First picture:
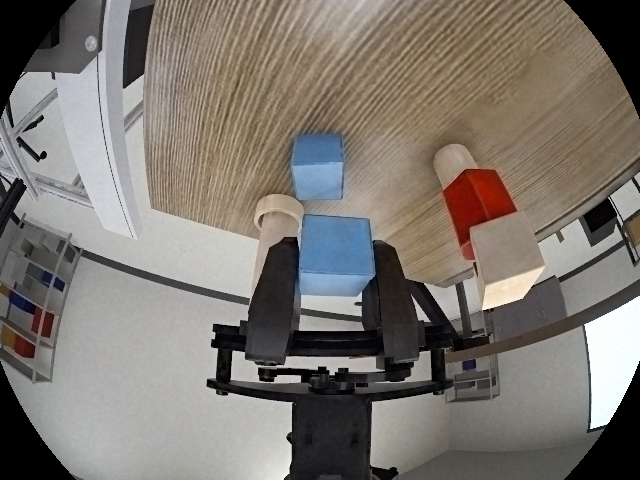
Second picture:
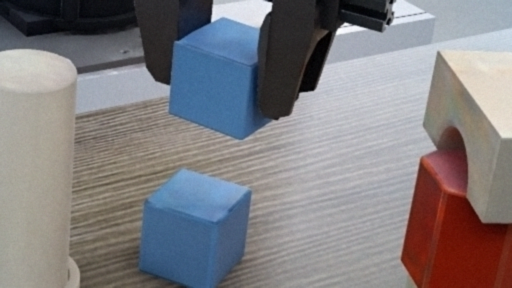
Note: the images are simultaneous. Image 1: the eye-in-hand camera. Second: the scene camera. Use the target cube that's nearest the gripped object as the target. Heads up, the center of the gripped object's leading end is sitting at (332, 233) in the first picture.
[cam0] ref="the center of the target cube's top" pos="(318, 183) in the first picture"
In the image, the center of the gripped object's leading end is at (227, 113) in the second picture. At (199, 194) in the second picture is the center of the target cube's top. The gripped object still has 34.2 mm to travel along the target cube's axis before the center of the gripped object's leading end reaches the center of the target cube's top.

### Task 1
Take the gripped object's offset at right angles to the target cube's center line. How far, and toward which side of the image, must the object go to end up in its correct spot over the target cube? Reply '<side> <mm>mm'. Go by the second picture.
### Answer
left 6.9mm
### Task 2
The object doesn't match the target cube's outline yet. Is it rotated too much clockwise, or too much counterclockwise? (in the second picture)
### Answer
It's rotated too much clockwise.
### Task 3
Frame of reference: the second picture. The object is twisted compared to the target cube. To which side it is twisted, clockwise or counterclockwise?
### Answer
Clockwise
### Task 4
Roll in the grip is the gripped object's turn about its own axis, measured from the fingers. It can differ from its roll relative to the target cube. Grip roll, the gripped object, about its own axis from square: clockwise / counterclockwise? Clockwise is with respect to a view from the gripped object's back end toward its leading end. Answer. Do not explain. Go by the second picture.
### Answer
clockwise
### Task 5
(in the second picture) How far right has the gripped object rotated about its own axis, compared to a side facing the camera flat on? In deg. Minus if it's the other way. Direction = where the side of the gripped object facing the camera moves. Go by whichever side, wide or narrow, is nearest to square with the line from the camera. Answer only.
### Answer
-30
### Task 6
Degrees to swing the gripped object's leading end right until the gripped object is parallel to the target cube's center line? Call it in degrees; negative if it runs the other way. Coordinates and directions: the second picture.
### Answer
0
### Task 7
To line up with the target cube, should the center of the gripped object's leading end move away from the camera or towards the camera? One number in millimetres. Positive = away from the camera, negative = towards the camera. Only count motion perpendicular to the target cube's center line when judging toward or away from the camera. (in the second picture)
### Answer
2.5
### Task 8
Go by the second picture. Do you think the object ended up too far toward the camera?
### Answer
Yes
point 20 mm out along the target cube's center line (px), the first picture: (317, 210)
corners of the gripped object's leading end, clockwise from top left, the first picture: (302, 212), (370, 217), (355, 250), (300, 246)
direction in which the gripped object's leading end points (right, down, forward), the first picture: [0.02, -0.86, 0.51]
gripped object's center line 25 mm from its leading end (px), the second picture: (235, 45)
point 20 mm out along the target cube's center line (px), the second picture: (204, 144)
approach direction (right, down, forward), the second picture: [-0.11, 0.88, 0.45]
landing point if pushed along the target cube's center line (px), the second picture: (218, 200)
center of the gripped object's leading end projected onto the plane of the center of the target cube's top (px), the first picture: (331, 182)
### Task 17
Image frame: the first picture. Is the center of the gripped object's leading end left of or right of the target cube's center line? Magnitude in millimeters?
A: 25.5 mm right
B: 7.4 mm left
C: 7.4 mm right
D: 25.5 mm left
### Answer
C
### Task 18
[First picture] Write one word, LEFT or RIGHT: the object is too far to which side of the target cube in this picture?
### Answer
RIGHT
